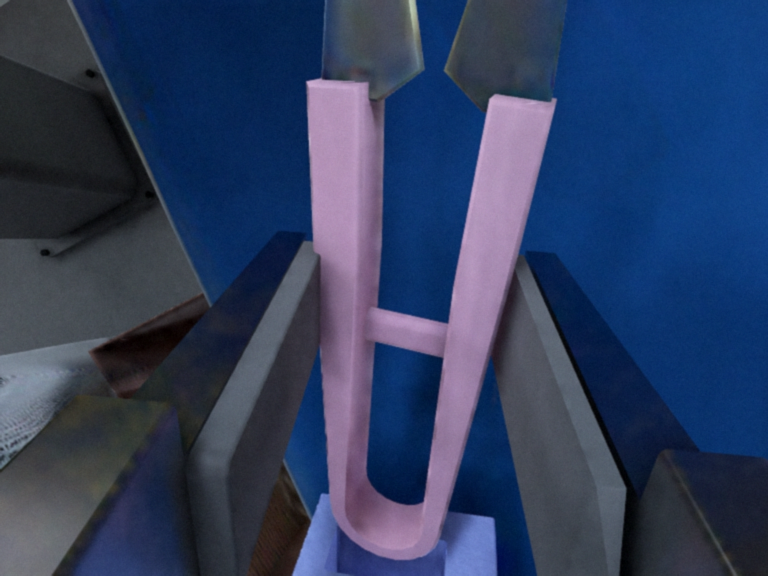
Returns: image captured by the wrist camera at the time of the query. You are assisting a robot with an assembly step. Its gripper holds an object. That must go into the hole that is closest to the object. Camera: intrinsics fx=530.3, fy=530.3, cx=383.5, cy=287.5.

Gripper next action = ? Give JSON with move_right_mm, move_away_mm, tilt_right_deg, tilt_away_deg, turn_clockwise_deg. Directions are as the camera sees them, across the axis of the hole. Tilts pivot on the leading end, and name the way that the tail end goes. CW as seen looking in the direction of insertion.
{"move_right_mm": 0.1, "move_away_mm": 2.0, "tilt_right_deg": -2, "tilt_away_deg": 5, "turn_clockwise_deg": -9}
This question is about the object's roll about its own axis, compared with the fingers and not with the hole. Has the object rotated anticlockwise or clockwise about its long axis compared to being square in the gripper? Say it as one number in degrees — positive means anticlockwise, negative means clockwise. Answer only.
-15
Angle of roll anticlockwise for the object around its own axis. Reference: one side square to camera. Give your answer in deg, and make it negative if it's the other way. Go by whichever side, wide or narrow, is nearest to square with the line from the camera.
-13
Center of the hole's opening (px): (387, 555)
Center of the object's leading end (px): (387, 534)
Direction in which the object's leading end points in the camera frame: [-0.06, 0.88, 0.46]
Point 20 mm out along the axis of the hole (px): (391, 472)
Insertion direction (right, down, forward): [-0.03, 0.92, 0.38]
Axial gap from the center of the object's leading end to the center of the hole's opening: 7 mm
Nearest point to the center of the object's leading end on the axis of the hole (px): (388, 526)
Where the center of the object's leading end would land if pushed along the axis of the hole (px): (386, 564)
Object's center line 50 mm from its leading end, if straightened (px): (399, 279)
